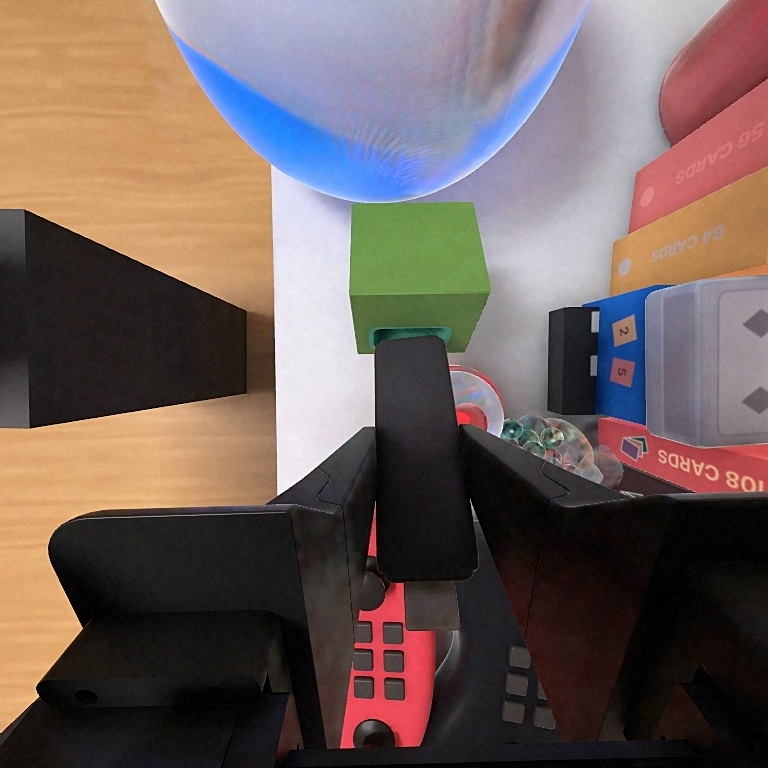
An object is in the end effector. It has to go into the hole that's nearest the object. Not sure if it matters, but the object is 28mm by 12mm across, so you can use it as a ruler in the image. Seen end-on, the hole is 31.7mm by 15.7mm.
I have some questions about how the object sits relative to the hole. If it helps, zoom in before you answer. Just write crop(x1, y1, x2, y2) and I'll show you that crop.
crop(230, 200, 700, 670)
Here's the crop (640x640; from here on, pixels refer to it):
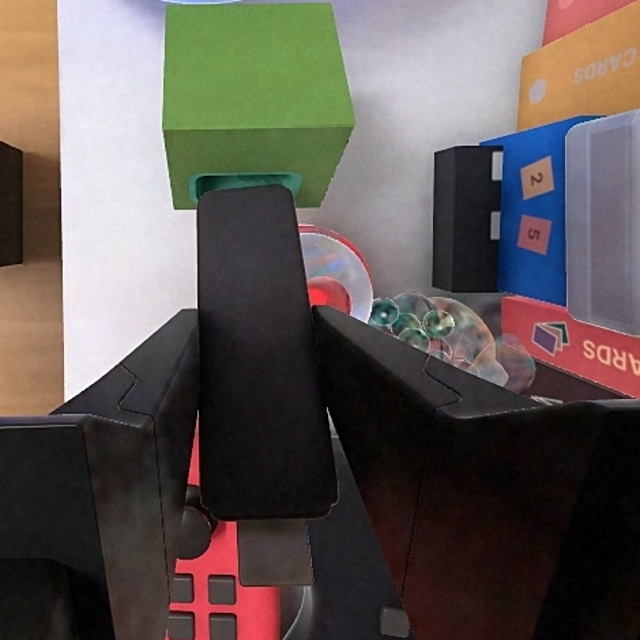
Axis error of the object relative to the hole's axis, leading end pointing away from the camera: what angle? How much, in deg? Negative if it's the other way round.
6.6
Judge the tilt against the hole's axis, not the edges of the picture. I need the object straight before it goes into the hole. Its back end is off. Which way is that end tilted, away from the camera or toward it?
Toward the camera.
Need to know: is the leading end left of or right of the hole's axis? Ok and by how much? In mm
Left, 0.1 mm
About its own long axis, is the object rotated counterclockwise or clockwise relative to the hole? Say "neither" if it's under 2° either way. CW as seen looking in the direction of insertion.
Counterclockwise
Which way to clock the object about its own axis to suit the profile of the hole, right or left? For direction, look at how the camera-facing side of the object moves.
Right
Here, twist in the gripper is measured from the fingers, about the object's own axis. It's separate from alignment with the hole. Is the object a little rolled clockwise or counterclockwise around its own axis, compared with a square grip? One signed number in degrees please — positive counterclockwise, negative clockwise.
7.0
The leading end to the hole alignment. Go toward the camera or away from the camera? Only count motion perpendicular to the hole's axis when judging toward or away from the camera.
Away
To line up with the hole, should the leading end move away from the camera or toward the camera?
Away
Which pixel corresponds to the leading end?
(244, 195)
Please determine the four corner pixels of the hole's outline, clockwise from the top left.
(194, 175), (297, 173), (289, 200), (196, 202)
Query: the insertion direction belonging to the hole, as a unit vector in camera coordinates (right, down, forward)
[-0.02, -0.90, 0.43]
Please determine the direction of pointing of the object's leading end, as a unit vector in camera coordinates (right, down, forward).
[-0.02, -0.85, 0.53]
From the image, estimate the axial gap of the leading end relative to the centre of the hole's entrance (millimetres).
8.5 mm
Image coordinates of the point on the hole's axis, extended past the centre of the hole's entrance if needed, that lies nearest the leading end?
(245, 211)
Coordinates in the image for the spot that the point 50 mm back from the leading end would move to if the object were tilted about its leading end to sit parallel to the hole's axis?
(255, 365)
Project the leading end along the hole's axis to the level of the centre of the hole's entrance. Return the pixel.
(242, 172)
